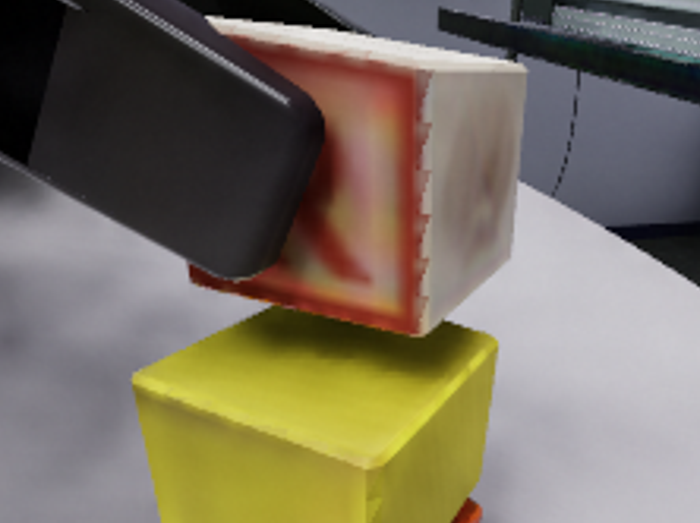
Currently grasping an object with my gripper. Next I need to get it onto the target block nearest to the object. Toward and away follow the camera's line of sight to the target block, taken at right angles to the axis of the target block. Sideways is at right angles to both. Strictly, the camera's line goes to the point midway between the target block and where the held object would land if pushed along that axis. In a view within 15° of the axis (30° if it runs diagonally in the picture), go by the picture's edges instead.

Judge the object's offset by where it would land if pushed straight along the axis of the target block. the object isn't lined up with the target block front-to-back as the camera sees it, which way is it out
back, away from the camera
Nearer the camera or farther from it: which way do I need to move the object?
Nearer the camera.
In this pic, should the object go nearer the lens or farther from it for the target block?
Nearer
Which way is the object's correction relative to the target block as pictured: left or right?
Left
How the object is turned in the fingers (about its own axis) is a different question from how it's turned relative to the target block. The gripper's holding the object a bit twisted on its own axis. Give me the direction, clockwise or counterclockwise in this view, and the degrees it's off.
Clockwise, 7°
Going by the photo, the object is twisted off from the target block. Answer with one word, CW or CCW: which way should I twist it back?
CW
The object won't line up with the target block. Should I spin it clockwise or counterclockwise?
Spin it 4° clockwise.
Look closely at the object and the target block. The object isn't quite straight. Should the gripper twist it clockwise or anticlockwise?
clockwise
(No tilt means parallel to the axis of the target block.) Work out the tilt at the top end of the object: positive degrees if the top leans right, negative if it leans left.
-2°
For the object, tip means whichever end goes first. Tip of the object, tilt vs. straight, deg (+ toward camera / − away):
2°
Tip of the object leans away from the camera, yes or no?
No
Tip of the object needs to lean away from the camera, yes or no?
Yes
